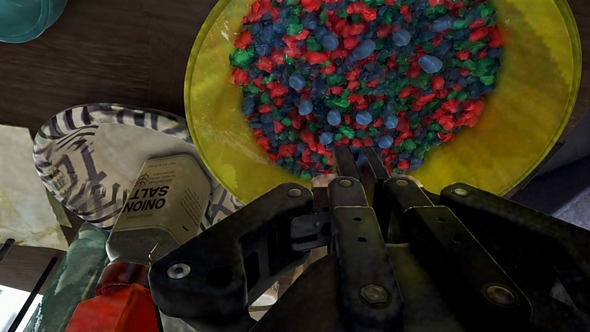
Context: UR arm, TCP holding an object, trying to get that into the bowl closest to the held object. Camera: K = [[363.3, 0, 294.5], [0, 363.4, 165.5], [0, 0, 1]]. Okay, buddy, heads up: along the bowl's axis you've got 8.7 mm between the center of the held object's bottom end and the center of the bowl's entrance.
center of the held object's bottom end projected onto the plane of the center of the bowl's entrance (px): (351, 138)
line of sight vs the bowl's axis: 41 degrees
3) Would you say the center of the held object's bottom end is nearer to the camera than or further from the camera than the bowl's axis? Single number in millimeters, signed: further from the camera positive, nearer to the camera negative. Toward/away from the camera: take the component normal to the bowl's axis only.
0.6
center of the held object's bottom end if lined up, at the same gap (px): (368, 148)
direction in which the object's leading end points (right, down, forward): [-0.03, -0.76, 0.65]
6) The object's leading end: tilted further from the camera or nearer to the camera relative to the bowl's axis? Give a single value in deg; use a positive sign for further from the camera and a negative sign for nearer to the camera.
-5
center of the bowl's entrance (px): (366, 135)
